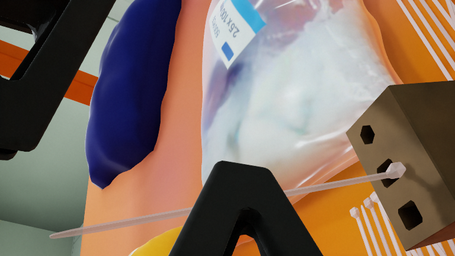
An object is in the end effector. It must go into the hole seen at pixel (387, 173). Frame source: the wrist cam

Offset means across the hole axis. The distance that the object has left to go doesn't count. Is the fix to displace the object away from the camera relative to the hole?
Yes
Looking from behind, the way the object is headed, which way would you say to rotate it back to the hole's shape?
Clockwise.
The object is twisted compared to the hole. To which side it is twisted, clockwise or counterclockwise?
Counterclockwise
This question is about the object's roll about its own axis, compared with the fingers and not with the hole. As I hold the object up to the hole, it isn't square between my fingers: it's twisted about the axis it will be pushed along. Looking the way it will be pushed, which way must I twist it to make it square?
Clockwise
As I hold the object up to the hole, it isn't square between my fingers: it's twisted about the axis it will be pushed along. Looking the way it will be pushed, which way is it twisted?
Counterclockwise
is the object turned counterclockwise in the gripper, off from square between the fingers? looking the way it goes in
yes
